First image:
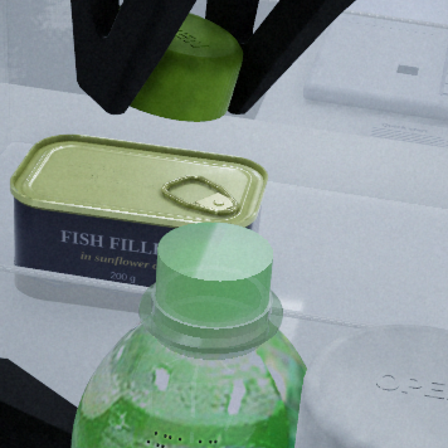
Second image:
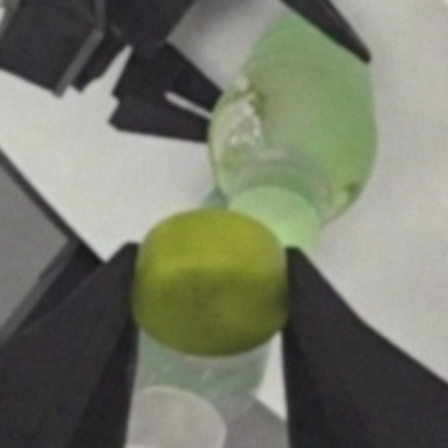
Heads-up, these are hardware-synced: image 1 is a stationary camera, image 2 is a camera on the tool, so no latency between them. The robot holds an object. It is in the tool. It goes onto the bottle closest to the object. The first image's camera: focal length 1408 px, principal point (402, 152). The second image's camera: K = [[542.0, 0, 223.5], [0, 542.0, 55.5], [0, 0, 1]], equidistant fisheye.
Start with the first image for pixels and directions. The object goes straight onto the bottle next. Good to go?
No. Tilt the object's tail end 13° left, pivoting on its leading end. Move the object 14 mm right and 6 mm to the near side. Then guide it straight on.
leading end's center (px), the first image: (159, 88)
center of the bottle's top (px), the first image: (216, 250)
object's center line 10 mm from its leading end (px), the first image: (172, 46)
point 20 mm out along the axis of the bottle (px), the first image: (222, 170)
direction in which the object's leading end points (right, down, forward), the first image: [-0.33, 0.87, 0.36]
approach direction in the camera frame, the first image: [-0.12, 0.89, 0.43]
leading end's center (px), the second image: (211, 265)
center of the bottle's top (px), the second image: (272, 227)
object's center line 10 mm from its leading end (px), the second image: (210, 301)
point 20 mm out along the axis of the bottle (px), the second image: (260, 273)
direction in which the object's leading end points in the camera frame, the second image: [0.02, -0.38, 0.92]
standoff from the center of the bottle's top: 36 mm
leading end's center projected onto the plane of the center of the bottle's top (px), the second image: (243, 182)
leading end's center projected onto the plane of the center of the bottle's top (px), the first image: (151, 233)
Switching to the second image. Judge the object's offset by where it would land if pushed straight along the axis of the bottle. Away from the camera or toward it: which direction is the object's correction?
Away from the camera.
